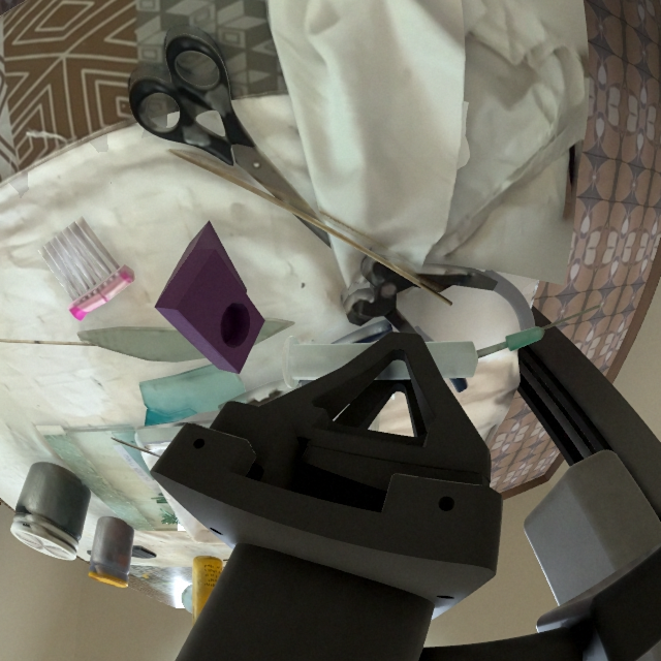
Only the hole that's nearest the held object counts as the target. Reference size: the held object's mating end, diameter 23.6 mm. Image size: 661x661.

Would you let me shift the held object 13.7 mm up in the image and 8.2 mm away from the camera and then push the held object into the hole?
No. Tilt the held object's back end 9.4° down in the image and 10.9° towards the camera, pivoting on its leading end. Then make that move, and push it straight in.
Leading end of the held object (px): [290, 362]
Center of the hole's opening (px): [236, 325]
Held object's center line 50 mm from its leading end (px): [402, 360]
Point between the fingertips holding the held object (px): [405, 349]
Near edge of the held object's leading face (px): [281, 360]
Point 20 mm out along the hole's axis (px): [265, 329]
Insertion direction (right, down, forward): [-0.91, -0.11, 0.40]
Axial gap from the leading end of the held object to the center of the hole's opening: 41.8 mm
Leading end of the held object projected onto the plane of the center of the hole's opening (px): [222, 349]
